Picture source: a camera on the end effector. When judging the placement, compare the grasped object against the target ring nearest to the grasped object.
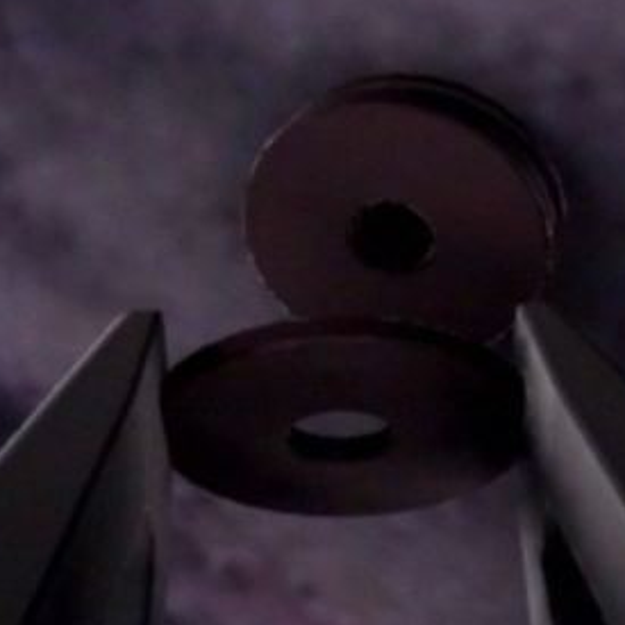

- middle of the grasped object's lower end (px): (340, 411)
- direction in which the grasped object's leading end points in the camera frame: [0.01, -0.72, 0.69]
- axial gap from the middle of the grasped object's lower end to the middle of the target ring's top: 2.6 cm
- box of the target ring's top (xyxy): [241, 105, 549, 363]
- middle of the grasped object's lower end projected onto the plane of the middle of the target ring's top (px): (393, 218)
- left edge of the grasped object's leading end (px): (151, 401)
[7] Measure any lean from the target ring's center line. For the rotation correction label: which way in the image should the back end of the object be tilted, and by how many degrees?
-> Left, 16°
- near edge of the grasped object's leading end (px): (385, 314)
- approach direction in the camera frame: [0.24, -0.43, 0.87]
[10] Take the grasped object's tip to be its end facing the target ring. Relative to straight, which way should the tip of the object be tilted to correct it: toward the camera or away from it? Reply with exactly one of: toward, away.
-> away
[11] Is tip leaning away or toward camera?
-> toward
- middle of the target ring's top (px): (390, 239)
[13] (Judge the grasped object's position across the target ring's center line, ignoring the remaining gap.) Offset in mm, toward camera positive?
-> 2 mm
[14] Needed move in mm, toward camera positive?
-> -2 mm
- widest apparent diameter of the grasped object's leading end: 379 px
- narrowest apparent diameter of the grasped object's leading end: 180 px
